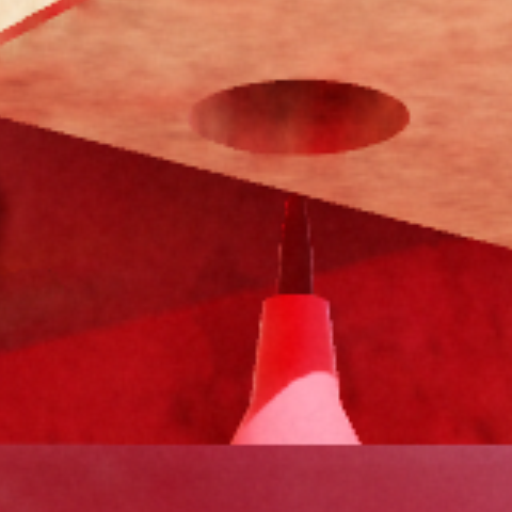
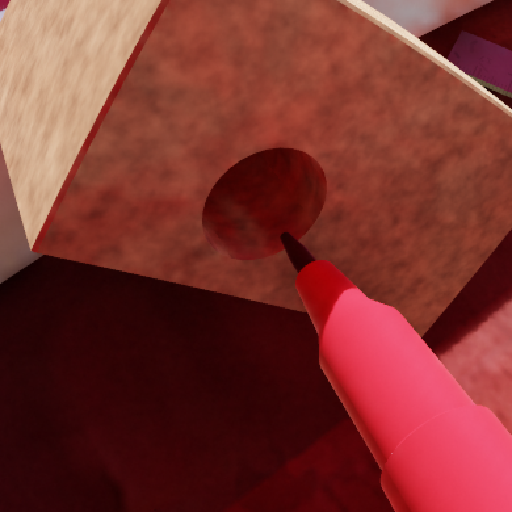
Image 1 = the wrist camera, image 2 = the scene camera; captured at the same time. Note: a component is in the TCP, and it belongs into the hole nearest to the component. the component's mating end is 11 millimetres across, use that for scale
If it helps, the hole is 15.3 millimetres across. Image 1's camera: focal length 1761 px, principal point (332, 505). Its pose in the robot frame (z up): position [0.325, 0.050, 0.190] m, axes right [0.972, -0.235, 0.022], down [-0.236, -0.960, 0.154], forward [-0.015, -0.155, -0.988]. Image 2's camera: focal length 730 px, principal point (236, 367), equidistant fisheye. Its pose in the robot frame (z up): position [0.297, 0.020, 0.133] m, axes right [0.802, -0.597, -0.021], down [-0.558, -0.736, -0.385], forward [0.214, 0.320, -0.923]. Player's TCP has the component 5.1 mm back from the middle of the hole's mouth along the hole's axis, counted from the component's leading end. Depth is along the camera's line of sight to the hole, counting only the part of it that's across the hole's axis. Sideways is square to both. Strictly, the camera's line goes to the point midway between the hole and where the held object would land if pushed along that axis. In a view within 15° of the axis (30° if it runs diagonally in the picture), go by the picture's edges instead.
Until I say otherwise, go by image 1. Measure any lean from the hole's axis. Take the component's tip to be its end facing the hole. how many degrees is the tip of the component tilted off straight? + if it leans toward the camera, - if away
-3°
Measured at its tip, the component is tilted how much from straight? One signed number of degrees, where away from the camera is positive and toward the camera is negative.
+3°
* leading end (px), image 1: (295, 191)
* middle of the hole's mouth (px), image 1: (298, 119)
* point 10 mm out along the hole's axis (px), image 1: (300, 261)
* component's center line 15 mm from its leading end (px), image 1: (295, 404)
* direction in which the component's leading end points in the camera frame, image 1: [0.00, -0.98, 0.18]
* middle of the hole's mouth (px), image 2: (266, 206)
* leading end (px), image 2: (283, 233)
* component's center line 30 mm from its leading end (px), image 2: (429, 439)
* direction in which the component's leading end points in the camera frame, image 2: [-0.36, -0.67, 0.65]
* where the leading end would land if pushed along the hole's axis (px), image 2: (264, 207)
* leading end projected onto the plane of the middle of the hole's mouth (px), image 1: (295, 120)
